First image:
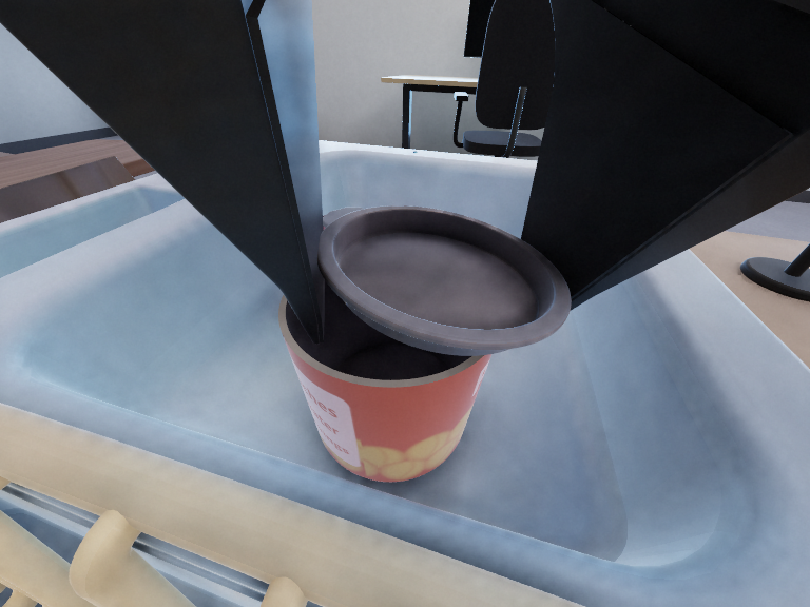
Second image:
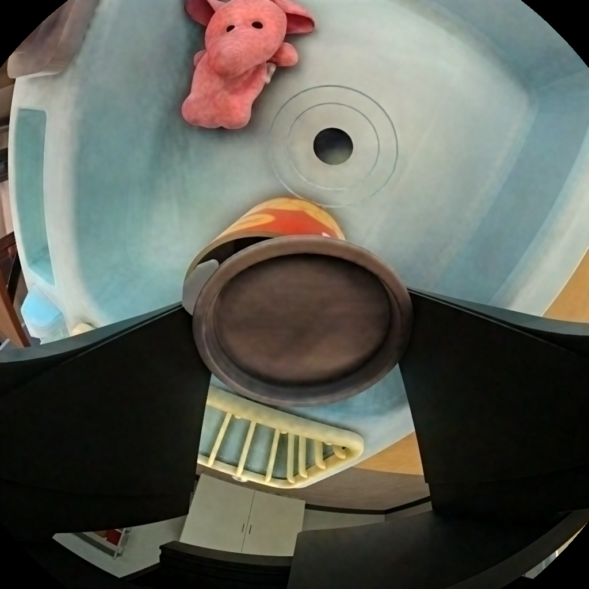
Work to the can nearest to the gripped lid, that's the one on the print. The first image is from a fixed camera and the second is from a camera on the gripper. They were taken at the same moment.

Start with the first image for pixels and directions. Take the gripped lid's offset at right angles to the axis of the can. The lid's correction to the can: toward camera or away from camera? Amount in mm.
Toward camera, 4 mm.
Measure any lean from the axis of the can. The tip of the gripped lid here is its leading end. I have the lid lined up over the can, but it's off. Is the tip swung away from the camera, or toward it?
Toward the camera.
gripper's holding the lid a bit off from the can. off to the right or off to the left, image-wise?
to the right
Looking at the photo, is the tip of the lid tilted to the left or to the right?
To the left.
